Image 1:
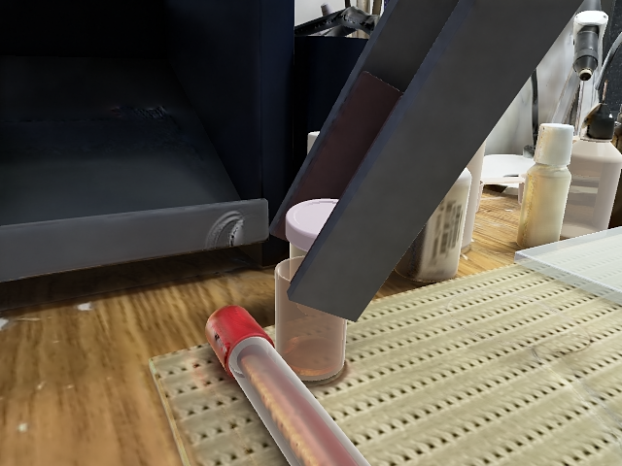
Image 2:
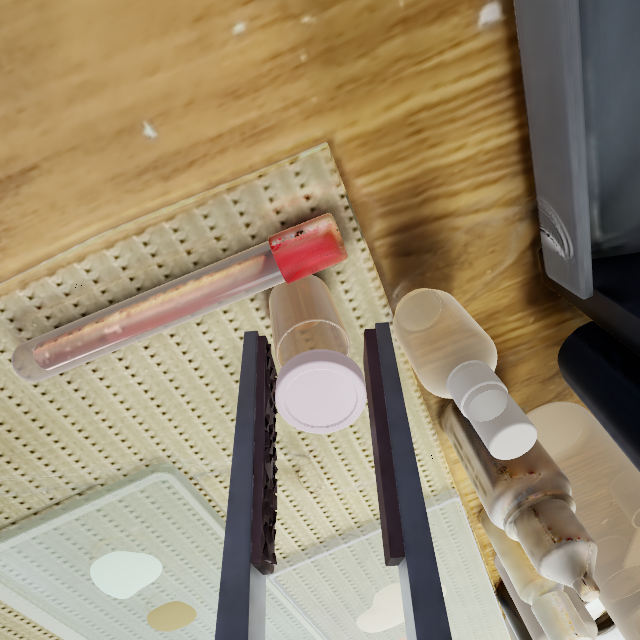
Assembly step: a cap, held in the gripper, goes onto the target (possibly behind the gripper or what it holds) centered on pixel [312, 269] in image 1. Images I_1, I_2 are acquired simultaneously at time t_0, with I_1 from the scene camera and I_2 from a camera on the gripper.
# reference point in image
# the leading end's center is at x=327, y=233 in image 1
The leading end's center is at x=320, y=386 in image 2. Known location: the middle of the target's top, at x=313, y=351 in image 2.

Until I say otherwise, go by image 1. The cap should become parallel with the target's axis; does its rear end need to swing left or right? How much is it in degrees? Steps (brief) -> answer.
Leading end at x=327, y=233
10 mm back along its center line: x=328, y=201
If it were straight, that would be at x=328, y=199
The difference has a component of 0.1 px left
At about 3.7 px/mm, that's 0.1 / 3.7 = 0.0 mm
Its rear end leans asin(0.0 / 10) = 0° that way
Answer: 0 deg
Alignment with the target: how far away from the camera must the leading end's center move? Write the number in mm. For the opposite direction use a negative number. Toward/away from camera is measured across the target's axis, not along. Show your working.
Image 1: leading end at x=327, y=233, target at x=312, y=269
Image 2: leading end at x=320, y=386, target at x=313, y=351
Let g be the gap along the axis, d the offset away from image 1's camera, and s the offset to the right in image 1
s ≈ 4.0 mm
In image 1 it looks 9.9 mm out along the axis: 0.92 g + 0.39 d - 0.01 s = 9.9
In image 2 it looks -0.7 mm across the axis (right is positive): 0.93 d - 0.37 s = -0.7
Solving: g = 10.4 mm, d = 0.8 mm
Answer: -0.8
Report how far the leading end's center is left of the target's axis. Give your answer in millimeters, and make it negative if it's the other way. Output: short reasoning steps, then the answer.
Leading end at x=327, y=233, target at x=312, y=269
Gap along the axis ≈ 10.4 mm
Pushed straight on, it lands at x=326, y=268
Its miss has a component of 14.1 px right
Scale that way ≈ 3.51 px/mm
Offset = 14.1 / 3.51 = 4.0 mm
Answer: -4.0
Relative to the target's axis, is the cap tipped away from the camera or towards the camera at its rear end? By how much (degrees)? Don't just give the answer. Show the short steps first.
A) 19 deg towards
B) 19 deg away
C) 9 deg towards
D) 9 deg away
If it were straight, the cap would be seen about 71° from end-on
It's seen about 62° from end-on
Its rear end leans 71 - 62 = 9° towards the camera, so its leading end points away from the camera
Answer: C
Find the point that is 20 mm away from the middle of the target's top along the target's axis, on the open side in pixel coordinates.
x=313, y=201
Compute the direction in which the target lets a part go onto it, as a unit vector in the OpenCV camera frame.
[-0.02, 0.95, 0.32]
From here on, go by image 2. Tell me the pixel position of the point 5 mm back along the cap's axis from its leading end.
x=320, y=398
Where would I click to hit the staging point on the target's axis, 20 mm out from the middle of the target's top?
x=326, y=397
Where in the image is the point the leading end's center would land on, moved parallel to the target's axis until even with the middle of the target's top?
x=314, y=363
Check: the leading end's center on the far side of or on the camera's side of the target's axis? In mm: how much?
Far side, 4.1 mm
